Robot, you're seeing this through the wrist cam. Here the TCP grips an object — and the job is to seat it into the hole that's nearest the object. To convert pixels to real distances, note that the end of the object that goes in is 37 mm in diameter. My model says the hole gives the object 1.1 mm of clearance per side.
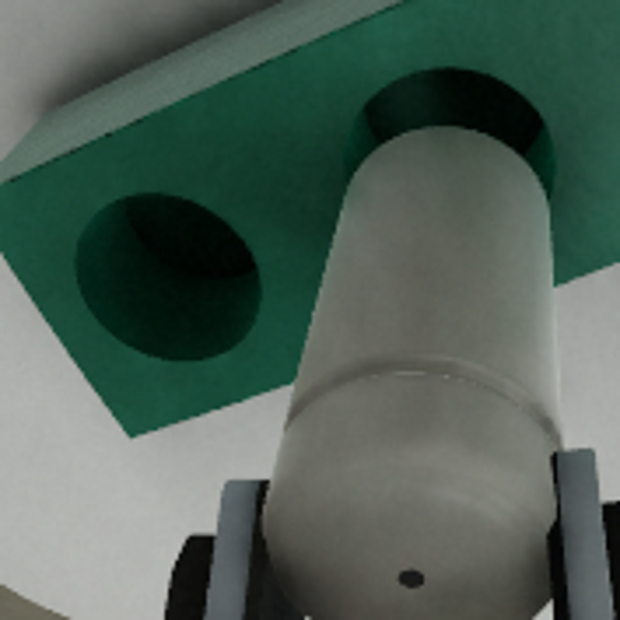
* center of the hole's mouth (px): (449,167)
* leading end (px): (446,213)
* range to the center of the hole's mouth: 20.3 cm
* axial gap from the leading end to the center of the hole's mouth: 6.2 mm

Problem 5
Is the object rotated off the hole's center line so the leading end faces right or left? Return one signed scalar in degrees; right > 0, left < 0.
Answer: 0.7

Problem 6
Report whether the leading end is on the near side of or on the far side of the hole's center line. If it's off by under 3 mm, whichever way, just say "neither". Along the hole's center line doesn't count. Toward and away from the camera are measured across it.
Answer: far side

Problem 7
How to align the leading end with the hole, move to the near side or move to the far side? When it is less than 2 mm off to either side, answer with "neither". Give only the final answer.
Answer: near side

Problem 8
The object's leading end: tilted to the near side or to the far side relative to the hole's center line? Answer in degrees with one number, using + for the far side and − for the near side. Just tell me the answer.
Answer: -2.2

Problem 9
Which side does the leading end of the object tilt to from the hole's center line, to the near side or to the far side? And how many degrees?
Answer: near side, 2.2°
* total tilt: 2.3°
